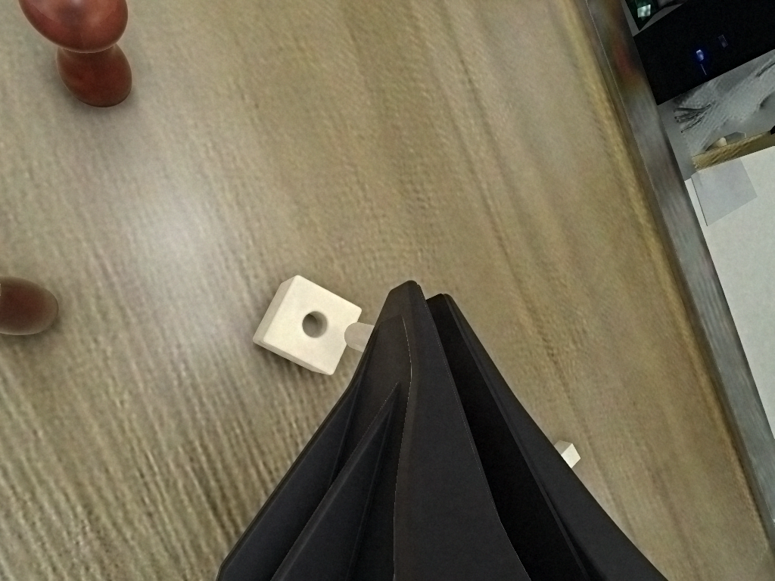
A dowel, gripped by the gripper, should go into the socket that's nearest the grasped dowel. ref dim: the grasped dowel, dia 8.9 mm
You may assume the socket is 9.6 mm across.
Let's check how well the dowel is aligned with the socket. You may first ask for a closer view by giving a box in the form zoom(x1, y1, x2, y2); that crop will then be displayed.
zoom(300, 260, 430, 390)
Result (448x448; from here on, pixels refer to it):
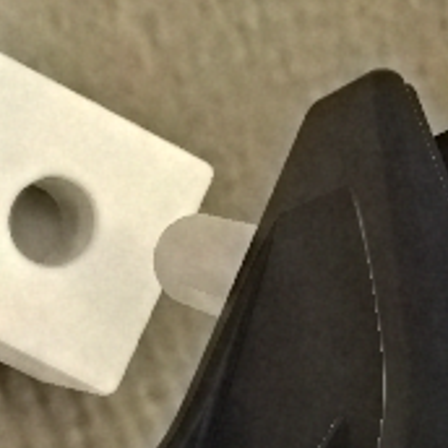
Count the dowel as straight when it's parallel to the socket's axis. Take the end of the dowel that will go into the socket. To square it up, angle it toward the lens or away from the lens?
Toward the lens
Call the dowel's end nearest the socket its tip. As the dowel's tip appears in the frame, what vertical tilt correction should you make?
Tip tilted down
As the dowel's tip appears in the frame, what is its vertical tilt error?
Tip tilted up
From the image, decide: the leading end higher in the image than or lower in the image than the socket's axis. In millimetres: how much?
lower, 5 mm
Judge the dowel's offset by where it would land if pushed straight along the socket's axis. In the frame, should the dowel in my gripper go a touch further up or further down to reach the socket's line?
up
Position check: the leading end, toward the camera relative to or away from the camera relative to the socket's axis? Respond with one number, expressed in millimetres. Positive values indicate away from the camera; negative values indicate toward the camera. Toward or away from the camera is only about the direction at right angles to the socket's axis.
6
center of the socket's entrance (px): [54, 221]
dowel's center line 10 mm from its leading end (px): [229, 269]
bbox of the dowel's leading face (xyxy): [152, 213, 239, 304]
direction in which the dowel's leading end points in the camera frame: [-0.36, -0.01, 0.93]
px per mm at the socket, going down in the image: 9.0
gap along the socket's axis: 27 mm
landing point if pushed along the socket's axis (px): [112, 260]
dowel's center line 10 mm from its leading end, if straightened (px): [233, 258]
